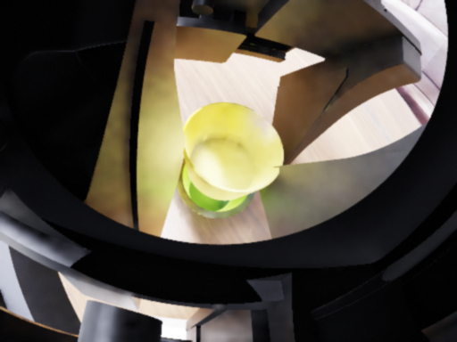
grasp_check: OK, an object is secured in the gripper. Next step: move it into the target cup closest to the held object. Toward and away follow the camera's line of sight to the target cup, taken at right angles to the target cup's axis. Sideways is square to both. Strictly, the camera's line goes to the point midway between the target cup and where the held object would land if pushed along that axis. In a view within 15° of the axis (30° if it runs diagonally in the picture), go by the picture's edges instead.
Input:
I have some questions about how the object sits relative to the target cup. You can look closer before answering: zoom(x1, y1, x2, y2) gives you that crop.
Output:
zoom(140, 90, 280, 230)
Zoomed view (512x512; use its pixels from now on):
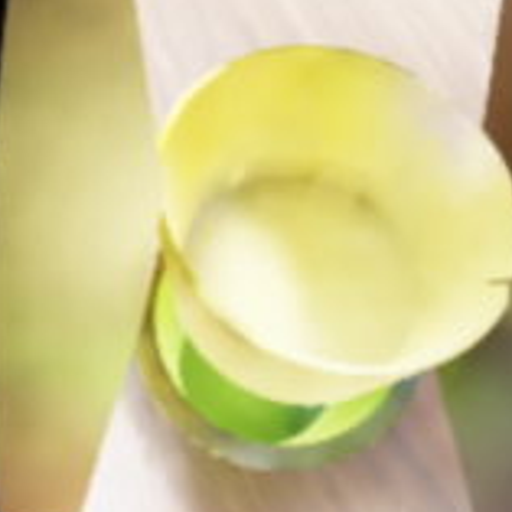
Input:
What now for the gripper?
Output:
Swing the object's top 4° towards the camera, pivoting on its bottom. Then slide it straight in.
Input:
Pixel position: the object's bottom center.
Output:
(300, 280)
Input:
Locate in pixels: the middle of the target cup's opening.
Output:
(283, 317)
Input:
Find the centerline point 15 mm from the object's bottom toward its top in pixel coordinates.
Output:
(324, 235)
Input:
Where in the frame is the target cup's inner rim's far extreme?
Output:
(334, 219)
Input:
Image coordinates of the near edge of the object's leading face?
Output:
(243, 390)
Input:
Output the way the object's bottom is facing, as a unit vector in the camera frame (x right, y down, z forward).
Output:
[-0.26, 0.42, 0.87]
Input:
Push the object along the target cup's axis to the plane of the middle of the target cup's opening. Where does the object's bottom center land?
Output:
(282, 315)
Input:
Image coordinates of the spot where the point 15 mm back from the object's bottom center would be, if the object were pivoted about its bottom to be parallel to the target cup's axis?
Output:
(320, 240)
